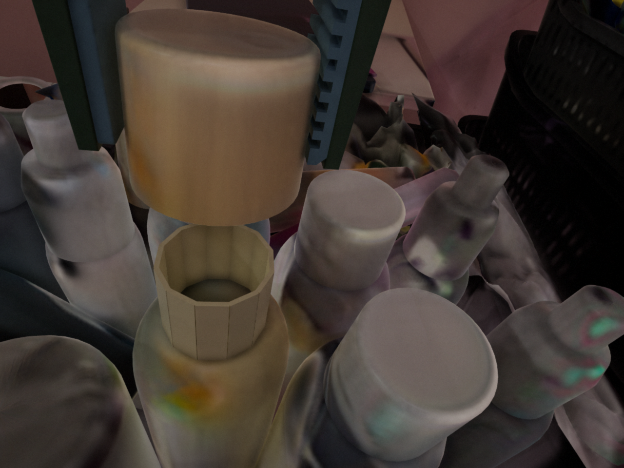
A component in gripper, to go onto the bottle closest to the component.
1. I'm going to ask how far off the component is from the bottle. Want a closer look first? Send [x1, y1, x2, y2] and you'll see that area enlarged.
[30, 0, 410, 380]
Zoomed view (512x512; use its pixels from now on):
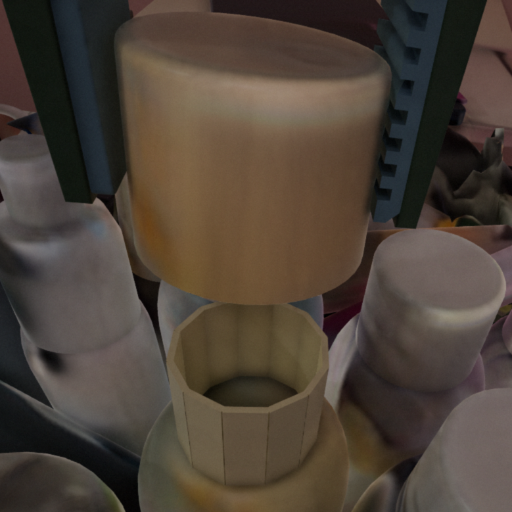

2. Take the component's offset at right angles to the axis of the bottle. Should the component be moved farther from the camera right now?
No

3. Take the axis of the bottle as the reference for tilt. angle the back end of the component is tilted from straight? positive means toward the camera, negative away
-5.0°

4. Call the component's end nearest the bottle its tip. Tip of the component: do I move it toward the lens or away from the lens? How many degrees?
Away from the lens, 5.0°
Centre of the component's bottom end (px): (254, 238)
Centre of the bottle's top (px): (251, 348)
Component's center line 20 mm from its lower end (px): (256, 129)
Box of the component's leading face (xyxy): [134, 189, 362, 307]
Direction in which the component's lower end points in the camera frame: [-0.17, 0.77, 0.61]
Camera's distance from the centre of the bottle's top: 11.3 cm
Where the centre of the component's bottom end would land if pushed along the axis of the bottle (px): (252, 341)
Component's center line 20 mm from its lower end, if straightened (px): (256, 133)
